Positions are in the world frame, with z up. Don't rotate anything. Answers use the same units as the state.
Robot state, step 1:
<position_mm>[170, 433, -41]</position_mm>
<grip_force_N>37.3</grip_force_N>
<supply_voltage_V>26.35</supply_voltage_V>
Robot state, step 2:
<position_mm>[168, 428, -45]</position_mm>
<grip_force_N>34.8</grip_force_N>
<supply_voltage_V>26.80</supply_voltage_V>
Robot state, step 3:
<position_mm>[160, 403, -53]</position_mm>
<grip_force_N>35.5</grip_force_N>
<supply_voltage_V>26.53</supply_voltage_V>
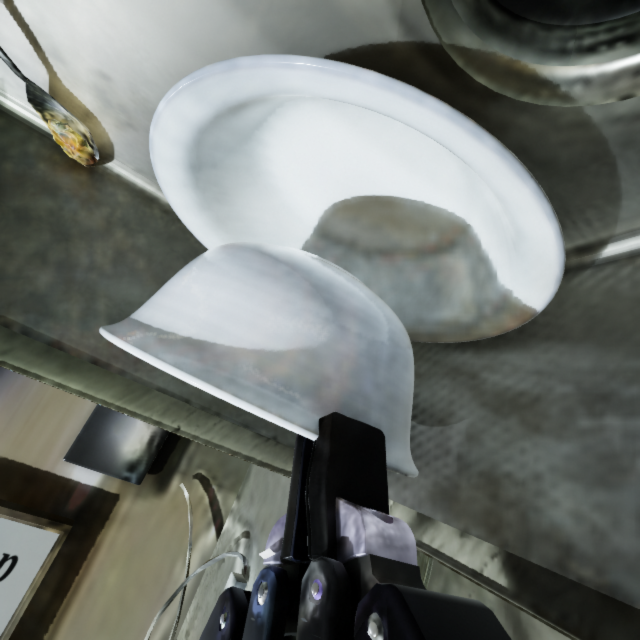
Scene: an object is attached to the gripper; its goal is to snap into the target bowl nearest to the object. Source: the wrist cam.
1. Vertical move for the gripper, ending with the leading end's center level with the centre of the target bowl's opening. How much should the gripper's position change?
[0, 0, -8]
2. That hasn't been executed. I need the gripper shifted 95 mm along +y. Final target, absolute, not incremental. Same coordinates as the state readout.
[160, 498, -53]
